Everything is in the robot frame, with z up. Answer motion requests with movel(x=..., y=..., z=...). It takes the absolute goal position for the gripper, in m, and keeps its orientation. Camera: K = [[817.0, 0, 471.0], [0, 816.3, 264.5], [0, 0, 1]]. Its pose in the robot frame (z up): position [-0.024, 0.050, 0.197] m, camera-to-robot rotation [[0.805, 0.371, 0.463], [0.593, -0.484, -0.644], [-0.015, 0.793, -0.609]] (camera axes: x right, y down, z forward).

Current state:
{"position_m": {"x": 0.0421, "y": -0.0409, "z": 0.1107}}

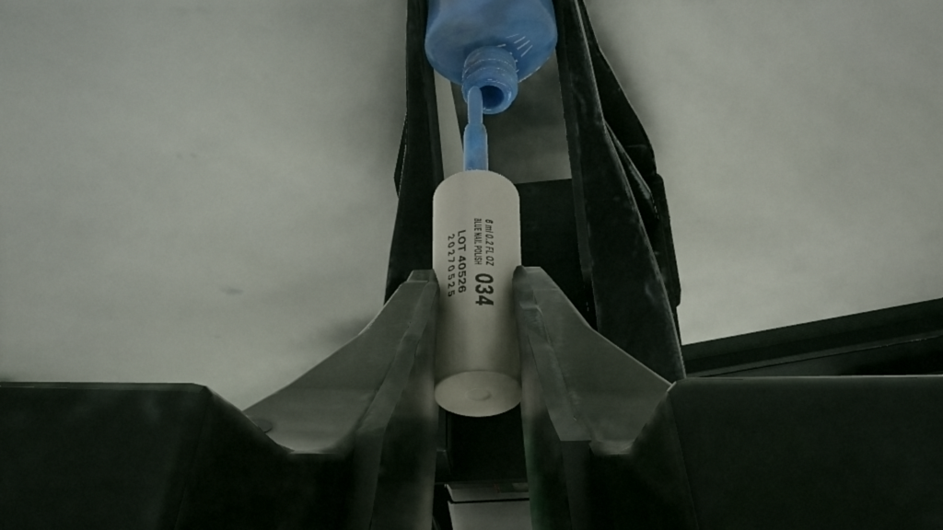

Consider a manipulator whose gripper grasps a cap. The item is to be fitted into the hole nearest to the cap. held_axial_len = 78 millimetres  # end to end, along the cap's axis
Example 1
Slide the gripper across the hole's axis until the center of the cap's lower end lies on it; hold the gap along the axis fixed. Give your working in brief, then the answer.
Now at {"x": 0.0421, "y": -0.0409, "z": 0.1107}
Move by {"x": 0.0046, "y": -0.0007, "z": 0.0000}
x: 0.0421 + 0.0046 = 0.0467
y: -0.0409 - 0.0007 = -0.0416
z: 0.1107 + 0.0000 = 0.1107
So: movel(x=0.0467, y=-0.0416, z=0.1107)

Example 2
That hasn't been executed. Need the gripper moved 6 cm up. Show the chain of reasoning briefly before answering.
Now at {"x": 0.0421, "y": -0.0409, "z": 0.1107}
Move by {"x": 0.0000, "y": 0.0000, "z": 0.0600}
x: 0.0421 + 0.0000 = 0.0421
y: -0.0409 + 0.0000 = -0.0409
z: 0.1107 + 0.0600 = 0.1707
So: movel(x=0.0421, y=-0.0409, z=0.1707)
